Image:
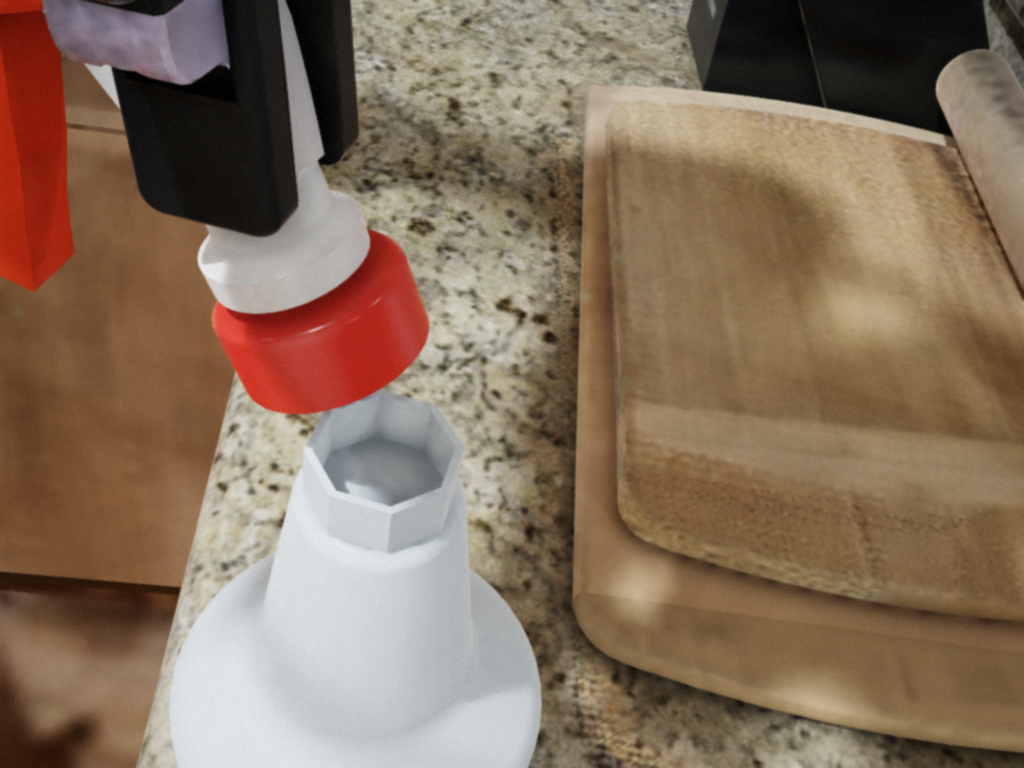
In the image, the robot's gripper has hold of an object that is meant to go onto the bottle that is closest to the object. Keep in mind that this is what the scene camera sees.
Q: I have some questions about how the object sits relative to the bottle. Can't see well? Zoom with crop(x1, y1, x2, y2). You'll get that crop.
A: crop(20, 110, 490, 580)
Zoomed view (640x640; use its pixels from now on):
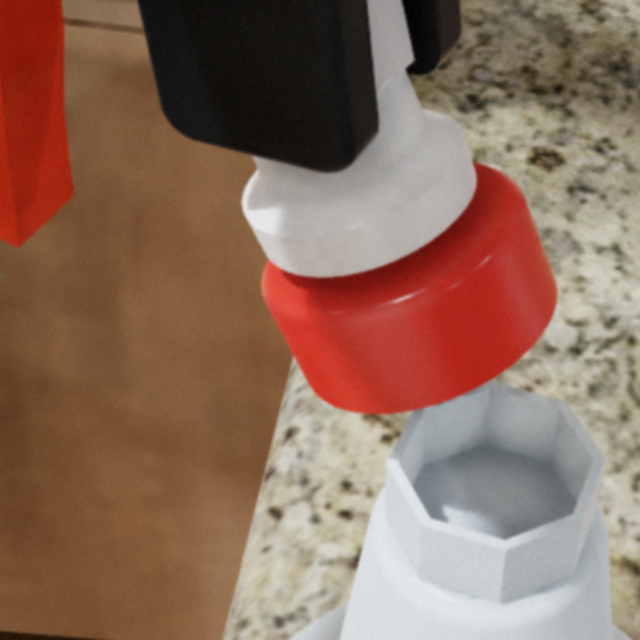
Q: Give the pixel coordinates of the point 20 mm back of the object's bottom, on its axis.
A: (371, 191)
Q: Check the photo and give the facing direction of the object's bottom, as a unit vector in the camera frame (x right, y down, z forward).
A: [0.24, 0.75, 0.61]
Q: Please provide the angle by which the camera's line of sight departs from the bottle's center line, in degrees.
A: 40 degrees
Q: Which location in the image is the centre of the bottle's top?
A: (497, 460)
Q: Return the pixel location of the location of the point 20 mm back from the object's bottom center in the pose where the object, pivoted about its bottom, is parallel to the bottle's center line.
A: (436, 202)
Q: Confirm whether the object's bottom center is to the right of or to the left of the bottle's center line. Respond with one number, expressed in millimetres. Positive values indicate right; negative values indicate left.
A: -10
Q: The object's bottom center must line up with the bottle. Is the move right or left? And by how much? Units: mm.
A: right, 10 mm
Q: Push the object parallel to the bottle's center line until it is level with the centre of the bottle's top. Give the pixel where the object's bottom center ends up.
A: (427, 392)
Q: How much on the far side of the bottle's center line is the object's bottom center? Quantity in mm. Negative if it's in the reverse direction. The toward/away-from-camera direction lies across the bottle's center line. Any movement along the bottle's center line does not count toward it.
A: 11
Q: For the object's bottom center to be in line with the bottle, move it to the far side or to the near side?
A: near side
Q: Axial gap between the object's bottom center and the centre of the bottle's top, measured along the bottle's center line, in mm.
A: 13 mm
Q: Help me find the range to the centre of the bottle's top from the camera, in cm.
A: 18.5 cm
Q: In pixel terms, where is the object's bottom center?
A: (430, 324)
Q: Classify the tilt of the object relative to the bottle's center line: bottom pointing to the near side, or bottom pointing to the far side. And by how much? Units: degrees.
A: near side, 9 degrees
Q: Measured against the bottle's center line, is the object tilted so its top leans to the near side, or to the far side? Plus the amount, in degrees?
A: far side, 9 degrees
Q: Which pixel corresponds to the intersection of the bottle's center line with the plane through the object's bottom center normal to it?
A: (504, 394)
